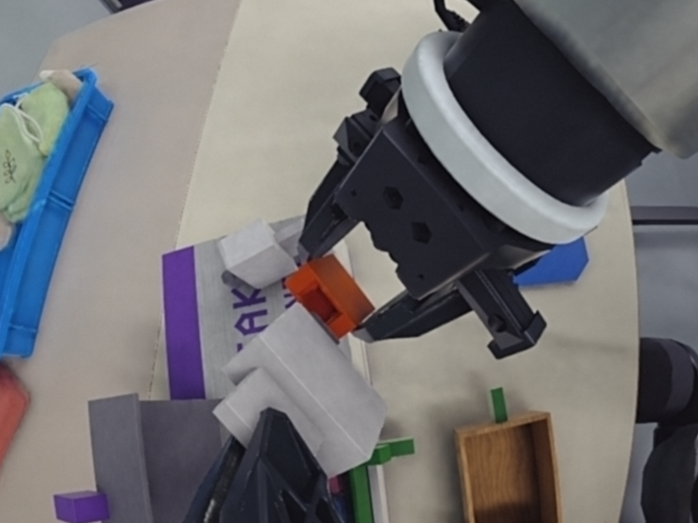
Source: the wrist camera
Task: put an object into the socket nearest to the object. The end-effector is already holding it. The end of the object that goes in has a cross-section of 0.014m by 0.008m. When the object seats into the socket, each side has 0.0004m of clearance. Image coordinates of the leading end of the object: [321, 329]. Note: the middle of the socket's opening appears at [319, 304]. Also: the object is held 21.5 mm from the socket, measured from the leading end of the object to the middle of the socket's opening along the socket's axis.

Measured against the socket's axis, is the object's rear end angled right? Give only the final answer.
yes
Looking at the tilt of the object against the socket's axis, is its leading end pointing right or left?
left
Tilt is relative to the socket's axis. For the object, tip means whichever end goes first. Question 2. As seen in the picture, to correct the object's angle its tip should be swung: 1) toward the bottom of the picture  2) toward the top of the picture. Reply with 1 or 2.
1
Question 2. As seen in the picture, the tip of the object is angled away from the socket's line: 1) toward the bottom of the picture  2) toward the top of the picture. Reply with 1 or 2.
2
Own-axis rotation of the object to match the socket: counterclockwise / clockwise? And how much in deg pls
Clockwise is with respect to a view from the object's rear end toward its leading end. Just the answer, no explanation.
0°
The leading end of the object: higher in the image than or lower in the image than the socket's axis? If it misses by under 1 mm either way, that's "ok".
lower
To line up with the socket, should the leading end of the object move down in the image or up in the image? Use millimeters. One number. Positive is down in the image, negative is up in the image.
-2
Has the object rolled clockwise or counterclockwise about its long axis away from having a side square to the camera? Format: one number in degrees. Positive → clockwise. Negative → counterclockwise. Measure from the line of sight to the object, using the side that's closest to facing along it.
11
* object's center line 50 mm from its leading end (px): [256, 408]
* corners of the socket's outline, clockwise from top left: [298, 295], [315, 280], [340, 313], [322, 327]
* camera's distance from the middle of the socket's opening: 16.7 cm
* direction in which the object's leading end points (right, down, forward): [0.39, -0.36, 0.85]
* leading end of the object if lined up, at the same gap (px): [294, 320]
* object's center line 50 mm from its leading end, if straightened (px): [239, 392]
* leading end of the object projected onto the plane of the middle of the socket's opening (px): [344, 312]
